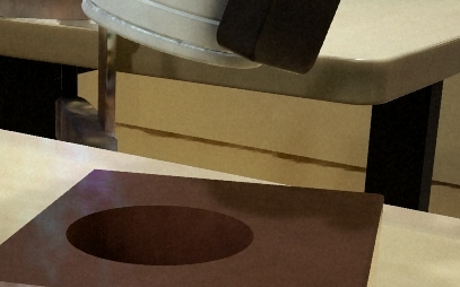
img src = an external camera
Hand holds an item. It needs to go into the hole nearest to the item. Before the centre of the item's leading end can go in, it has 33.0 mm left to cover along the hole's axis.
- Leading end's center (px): (173, 35)
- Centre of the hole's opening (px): (160, 232)
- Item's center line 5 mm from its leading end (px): (181, 6)
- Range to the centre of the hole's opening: 17.3 cm
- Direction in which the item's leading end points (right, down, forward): [-0.29, 0.87, 0.40]
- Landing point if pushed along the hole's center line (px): (170, 222)
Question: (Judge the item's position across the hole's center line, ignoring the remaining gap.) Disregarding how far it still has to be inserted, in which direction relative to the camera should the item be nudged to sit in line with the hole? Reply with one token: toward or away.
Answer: toward
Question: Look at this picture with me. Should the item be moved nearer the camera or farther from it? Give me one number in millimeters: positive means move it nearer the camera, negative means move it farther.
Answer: +6 mm
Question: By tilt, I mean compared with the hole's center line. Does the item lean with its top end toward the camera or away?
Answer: toward
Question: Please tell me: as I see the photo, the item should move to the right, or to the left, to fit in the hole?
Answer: To the left
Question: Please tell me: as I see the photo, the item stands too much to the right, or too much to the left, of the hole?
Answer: Too much to the right
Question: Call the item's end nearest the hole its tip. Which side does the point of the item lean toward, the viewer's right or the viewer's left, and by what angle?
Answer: The viewer's left, 15.3°
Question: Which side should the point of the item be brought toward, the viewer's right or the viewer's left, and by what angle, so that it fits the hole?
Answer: The viewer's right, 15.3°
